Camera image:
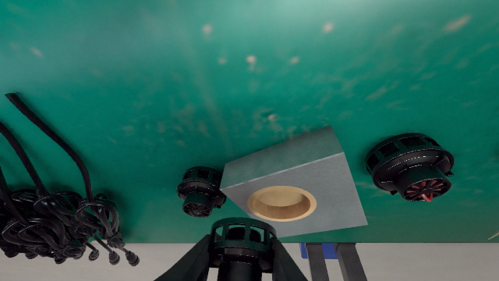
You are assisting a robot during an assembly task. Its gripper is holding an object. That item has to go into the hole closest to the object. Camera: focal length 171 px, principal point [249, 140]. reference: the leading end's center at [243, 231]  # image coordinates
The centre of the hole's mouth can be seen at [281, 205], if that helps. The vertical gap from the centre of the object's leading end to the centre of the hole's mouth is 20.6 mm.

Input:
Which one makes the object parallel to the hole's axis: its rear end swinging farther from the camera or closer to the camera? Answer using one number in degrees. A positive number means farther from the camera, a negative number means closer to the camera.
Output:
-1
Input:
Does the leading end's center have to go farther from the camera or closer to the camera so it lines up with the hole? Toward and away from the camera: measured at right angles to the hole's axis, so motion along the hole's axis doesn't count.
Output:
farther
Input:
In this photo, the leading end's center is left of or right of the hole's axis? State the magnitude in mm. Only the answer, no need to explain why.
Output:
23.4 mm left
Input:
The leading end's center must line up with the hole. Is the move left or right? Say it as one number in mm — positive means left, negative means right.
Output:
-23.4
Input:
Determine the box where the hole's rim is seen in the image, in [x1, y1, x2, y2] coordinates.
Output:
[252, 189, 310, 219]
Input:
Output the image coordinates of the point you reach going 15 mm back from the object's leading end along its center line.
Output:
[241, 262]
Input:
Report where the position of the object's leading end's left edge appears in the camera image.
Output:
[211, 230]
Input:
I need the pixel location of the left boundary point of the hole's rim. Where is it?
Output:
[252, 204]
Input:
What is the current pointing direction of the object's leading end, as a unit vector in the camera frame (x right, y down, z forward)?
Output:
[0.07, -0.66, 0.75]
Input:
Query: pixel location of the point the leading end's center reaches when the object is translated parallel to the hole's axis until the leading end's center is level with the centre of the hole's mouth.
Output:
[246, 200]
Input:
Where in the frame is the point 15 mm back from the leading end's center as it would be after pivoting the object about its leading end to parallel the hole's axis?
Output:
[241, 262]
